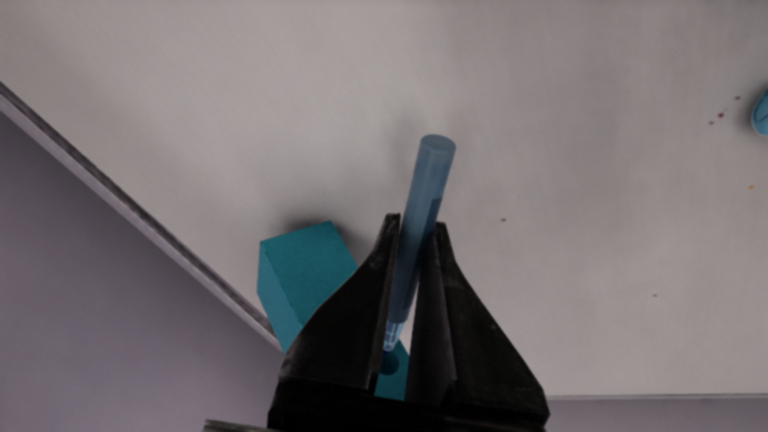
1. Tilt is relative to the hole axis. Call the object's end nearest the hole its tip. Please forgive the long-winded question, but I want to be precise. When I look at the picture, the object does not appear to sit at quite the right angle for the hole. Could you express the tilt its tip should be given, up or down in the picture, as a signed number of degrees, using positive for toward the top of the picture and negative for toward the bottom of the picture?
+15°

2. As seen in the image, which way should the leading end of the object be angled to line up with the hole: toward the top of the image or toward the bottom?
top

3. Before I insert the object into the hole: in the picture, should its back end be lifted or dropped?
Dropped

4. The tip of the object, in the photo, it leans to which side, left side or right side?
right

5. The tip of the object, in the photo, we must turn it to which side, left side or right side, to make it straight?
left

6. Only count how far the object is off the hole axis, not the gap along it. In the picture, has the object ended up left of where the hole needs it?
Yes

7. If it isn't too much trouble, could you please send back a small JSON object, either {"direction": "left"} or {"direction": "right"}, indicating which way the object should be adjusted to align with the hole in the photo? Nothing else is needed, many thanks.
{"direction": "right"}

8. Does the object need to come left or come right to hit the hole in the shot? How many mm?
Right, 2.6 mm

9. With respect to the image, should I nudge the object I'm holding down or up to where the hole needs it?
down

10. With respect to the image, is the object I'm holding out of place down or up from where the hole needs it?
up
